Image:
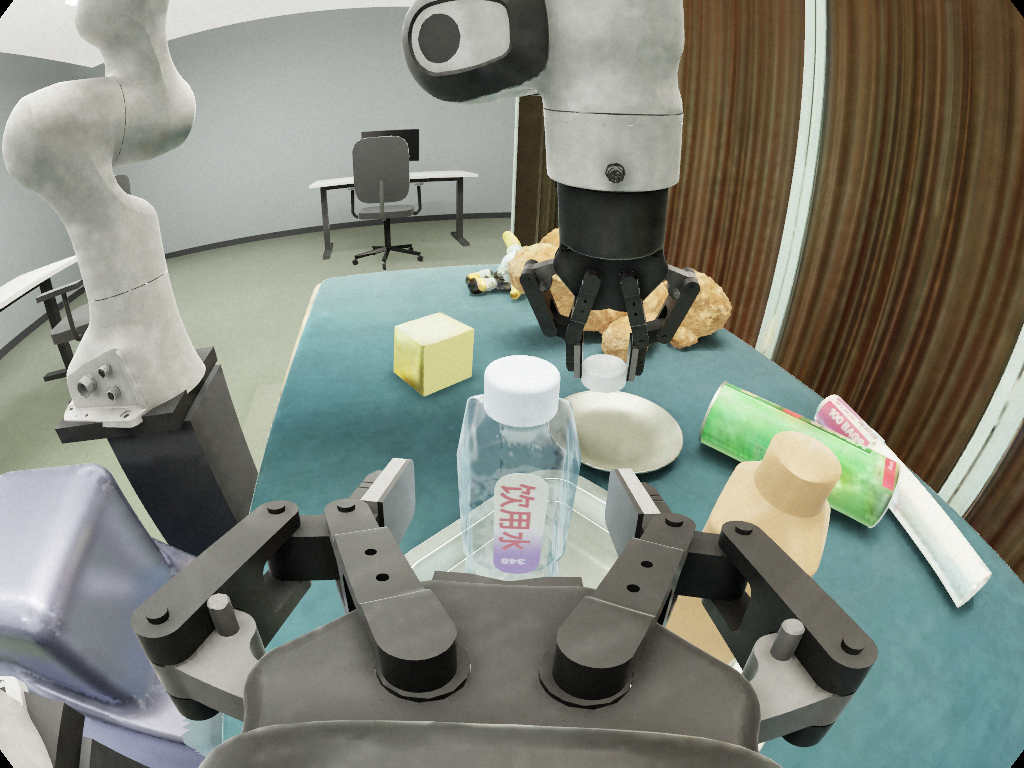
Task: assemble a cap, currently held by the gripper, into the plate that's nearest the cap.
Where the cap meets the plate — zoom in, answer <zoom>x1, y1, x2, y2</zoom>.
<zoom>380, 220, 740, 580</zoom>
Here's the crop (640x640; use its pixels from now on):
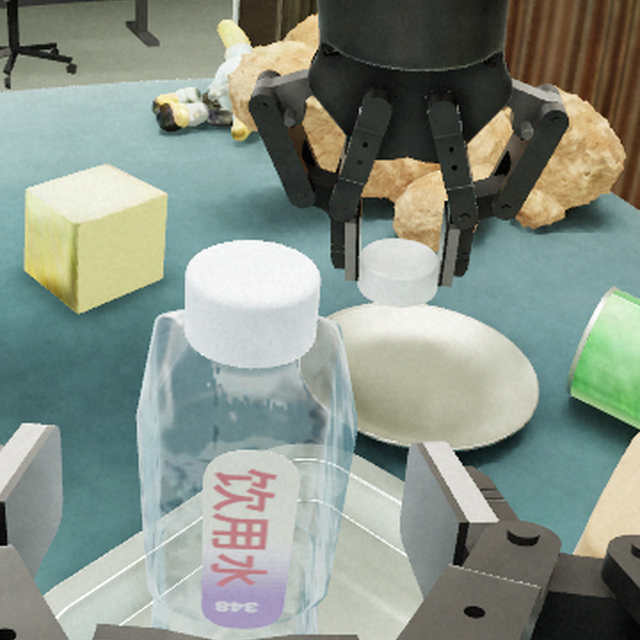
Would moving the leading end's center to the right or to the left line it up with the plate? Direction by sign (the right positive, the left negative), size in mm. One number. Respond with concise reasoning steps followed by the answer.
Leading end at [397, 285], plate at [420, 366]
Gap along the axis ≈ 52.3 mm
Pushed straight in, it lands at [382, 370]
Its miss has a component of 36.4 px to the left
Scale that way ≈ 1.85 px/mm
Offset = 36.4 / 1.85 = 19.7 mm
=> 19.7
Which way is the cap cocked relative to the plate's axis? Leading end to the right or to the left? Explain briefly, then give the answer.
Leading end at [397, 285]
10 mm back along its center line: [398, 268]
If it were straight, that would be at [400, 268]
The difference has a component of 1.2 px to the left
At about 2.03 px/mm, that's 1.2 / 2.03 = 0.6 mm
Its back end leans asin(0.6 / 10) = 3° that way, so its leading end points to the right
=> Right
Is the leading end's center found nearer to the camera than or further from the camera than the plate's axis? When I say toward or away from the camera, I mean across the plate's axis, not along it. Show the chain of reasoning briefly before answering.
Leading end at [397, 285], plate at [420, 366]
Gap along the axis ≈ 52.3 mm
Pushed straight in, it lands at [382, 370]
Its miss has a component of 11.5 px nearer to the camera
Scale that way ≈ 1.07 px/mm
Offset = 11.5 / 1.07 = 10.7 mm
=> Nearer
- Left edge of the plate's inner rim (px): [305, 344]
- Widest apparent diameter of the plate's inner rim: 236 px
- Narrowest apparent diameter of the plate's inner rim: 136 px
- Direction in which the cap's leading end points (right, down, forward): [0.03, 0.84, 0.54]
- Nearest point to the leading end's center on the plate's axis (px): [437, 282]
